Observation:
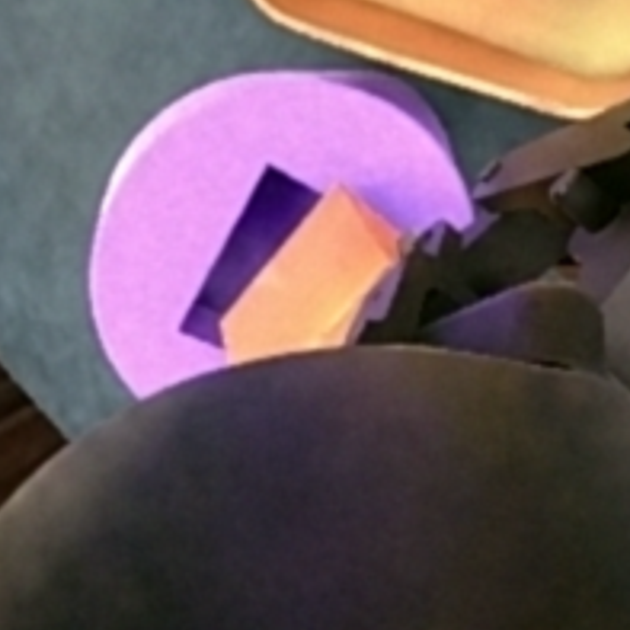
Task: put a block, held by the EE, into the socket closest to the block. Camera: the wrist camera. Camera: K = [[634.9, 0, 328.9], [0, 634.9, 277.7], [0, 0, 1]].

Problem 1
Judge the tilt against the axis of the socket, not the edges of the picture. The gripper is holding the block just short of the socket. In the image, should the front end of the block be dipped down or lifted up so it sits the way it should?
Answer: down

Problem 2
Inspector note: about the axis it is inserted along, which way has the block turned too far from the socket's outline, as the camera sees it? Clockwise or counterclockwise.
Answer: clockwise

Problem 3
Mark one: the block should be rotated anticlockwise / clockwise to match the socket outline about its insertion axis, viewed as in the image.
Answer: anticlockwise

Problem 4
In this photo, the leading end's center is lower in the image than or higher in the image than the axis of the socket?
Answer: lower
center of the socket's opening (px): x=298, y=285
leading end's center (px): x=339, y=297
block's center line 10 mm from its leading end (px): x=349, y=313
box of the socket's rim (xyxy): [174, 162, 416, 390]
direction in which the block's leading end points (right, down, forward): [-0.25, -0.43, 0.87]
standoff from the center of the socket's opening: 7 mm
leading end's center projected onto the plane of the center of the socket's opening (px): x=333, y=288
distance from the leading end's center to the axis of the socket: 11 mm
